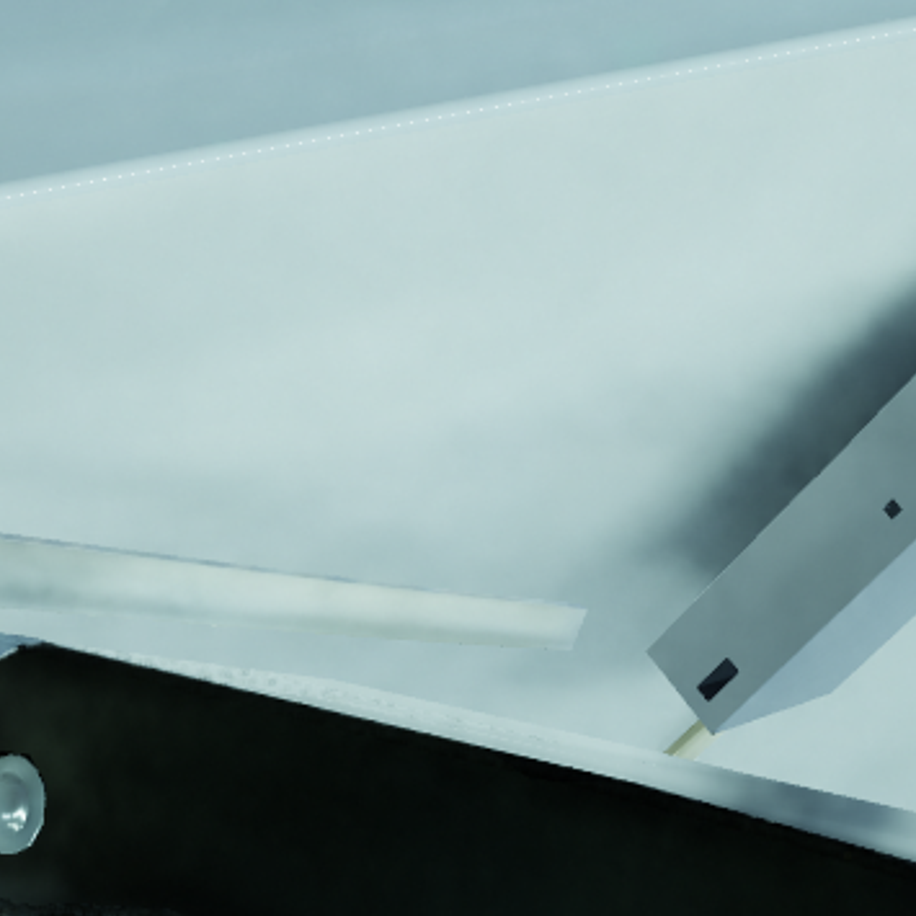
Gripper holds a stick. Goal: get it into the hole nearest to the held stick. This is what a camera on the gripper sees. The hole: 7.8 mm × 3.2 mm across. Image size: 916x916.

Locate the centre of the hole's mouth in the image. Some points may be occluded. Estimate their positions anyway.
(717, 679)
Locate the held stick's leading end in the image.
(573, 626)
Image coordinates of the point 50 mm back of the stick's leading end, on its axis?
(376, 604)
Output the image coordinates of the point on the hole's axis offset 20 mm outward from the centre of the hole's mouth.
(654, 698)
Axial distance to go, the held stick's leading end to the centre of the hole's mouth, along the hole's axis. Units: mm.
40.2 mm
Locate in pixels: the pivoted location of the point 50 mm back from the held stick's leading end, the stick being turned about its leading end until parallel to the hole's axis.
(346, 677)
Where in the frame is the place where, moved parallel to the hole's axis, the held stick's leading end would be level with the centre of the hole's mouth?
(710, 596)
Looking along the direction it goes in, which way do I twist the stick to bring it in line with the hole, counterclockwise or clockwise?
Twist it 26° clockwise.
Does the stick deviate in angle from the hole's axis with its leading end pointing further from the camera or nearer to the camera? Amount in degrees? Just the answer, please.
Further, 8 degrees
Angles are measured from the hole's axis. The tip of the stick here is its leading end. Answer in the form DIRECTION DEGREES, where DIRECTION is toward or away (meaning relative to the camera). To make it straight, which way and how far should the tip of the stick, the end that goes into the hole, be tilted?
toward 8
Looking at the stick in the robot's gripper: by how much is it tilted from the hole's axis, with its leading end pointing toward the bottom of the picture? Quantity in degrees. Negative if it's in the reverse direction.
8
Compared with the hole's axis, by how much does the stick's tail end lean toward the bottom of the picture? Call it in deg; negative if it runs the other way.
-8
